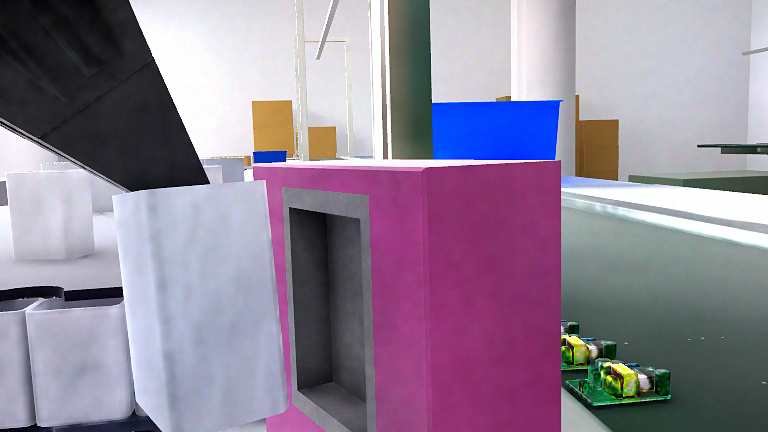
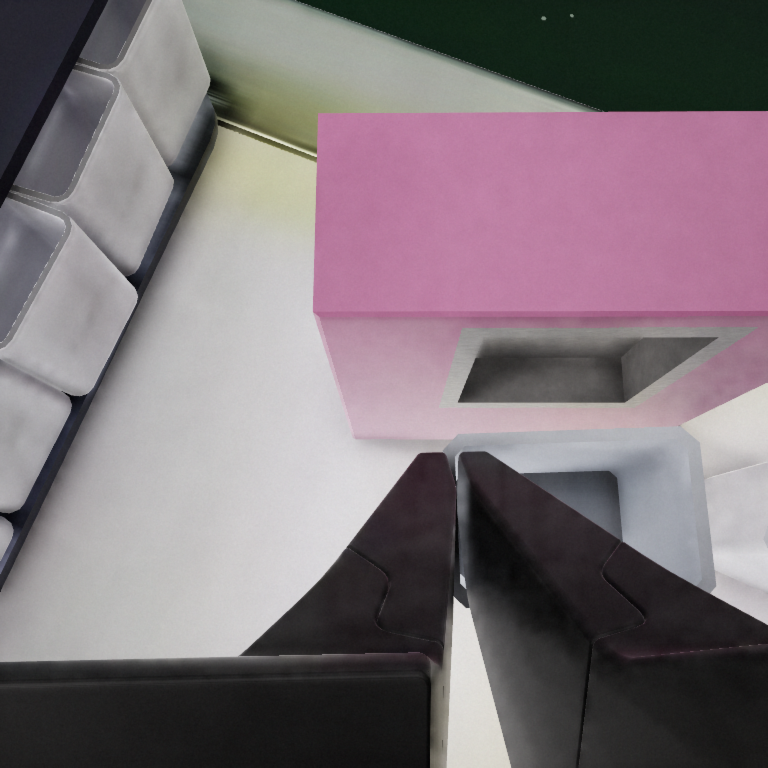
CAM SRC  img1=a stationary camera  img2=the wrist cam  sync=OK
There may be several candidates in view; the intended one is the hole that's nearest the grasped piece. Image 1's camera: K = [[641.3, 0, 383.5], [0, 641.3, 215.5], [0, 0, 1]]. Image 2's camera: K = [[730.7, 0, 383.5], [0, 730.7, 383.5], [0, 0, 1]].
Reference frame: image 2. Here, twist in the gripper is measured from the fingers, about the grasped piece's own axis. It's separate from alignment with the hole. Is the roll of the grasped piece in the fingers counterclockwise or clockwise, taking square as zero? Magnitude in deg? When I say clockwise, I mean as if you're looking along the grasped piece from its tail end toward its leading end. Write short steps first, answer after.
Across its leading end, its midline runs from (448, 453) to (648, 447)
Square in the fingers, that would run from (449, 452) to (645, 448)
So it's rolled about 5° counterclockwise
=> counterclockwise, 5 degrees
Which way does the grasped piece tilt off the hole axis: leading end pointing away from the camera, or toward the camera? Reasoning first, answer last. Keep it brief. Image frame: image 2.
If it were straight, the grasped piece would be seen about 82° from end-on
It's seen about 83° from end-on
Its tail end leans 83 - 82 = 1° away from the camera, so its leading end points toward the camera
=> toward
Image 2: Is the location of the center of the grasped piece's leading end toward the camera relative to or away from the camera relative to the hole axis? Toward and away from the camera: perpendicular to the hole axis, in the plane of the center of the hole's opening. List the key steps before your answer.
Image 2: leading end at (547, 450), hole at (565, 375)
Image 1: leading end at (250, 287), hole at (324, 315)
Let g be the gap along the axis, d the offset away from image 2's camera, and s the offset to the right in image 2
s ≈ -4.0 mm
In image 2 it looks 13.0 mm out along the axis: 0.97 g + 0.24 d = 13.0
In image 1 it looks -9.1 mm across the axis (down is positive): 1.0 d + 0.06 s = -9.1
Solving: g = 15.6 mm, d = -8.9 mm
=> toward
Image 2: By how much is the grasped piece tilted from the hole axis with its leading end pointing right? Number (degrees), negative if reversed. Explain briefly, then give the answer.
Leading end at (547, 450)
10 mm back along its center line: (551, 508)
If it were straight, that would be at (550, 508)
The difference has a component of 1.0 px right
At about 5.94 px/mm, that's 1.0 / 5.94 = 0.2 mm
Its tail end leans asin(0.2 / 10) = 1° that way, so its leading end points left
=> -1
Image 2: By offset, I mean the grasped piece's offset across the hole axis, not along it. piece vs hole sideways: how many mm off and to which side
4.0 mm, left
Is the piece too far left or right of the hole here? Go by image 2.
left
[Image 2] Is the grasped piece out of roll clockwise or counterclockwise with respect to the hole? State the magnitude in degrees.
counterclockwise, 5 degrees
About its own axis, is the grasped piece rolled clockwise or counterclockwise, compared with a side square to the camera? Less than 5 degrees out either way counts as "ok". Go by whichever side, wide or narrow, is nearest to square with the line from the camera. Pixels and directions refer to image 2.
clockwise
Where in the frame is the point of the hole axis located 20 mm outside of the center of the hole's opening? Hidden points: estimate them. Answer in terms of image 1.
(242, 329)
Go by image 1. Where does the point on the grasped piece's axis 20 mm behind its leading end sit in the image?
(160, 303)
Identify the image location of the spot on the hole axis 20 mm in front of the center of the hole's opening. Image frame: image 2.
(572, 480)
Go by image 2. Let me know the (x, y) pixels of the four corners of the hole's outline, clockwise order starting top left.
(483, 337), (718, 337), (624, 402), (457, 402)
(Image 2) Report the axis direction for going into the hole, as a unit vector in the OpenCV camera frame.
[0.00, -0.97, 0.24]
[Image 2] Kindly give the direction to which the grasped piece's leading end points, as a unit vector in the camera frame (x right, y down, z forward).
[-0.02, -0.98, 0.22]
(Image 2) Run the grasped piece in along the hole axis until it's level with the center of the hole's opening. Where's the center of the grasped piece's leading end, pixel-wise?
(542, 364)
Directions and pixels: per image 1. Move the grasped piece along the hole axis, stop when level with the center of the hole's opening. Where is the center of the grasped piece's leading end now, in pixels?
(312, 278)
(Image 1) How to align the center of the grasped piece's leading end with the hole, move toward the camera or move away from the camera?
toward
